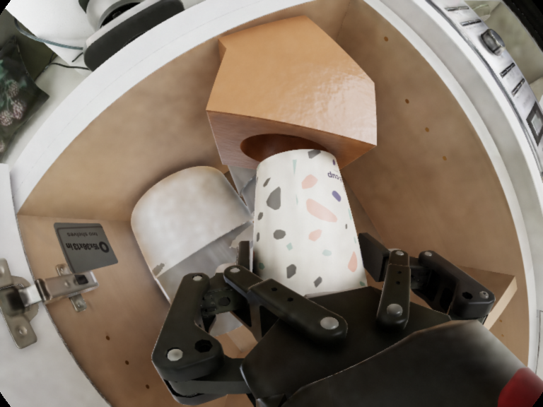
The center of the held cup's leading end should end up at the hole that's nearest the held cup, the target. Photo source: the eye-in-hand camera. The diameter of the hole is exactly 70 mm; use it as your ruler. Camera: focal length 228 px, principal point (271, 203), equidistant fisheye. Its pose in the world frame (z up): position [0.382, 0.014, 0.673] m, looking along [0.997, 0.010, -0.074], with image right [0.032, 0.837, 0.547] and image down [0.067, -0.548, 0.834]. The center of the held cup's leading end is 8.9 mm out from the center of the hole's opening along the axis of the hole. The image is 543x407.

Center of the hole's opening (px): (285, 154)
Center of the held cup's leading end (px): (296, 166)
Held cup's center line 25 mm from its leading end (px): (300, 199)
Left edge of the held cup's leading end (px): (256, 169)
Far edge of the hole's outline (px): (284, 167)
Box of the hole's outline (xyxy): [240, 133, 331, 168]
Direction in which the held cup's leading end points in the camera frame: [-0.08, -0.97, 0.23]
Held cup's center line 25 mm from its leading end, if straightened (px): (292, 199)
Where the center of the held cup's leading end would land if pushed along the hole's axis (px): (298, 155)
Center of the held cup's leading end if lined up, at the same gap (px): (283, 165)

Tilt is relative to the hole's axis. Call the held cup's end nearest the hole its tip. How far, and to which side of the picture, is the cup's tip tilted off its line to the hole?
13° to the left

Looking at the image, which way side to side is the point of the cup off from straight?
Left

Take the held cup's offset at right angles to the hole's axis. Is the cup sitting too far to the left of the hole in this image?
No

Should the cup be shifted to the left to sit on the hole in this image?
Yes

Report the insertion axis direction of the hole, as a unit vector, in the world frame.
[0.07, 0.66, -0.75]

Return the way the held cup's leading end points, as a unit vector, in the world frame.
[0.16, 0.47, -0.87]

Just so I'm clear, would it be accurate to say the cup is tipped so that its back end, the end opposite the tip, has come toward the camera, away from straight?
Yes

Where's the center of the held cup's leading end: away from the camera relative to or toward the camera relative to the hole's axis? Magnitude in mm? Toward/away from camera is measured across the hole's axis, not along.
0.4 mm toward

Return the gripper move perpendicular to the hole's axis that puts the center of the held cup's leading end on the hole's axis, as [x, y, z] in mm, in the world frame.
[0.6, -7.2, -6.3]
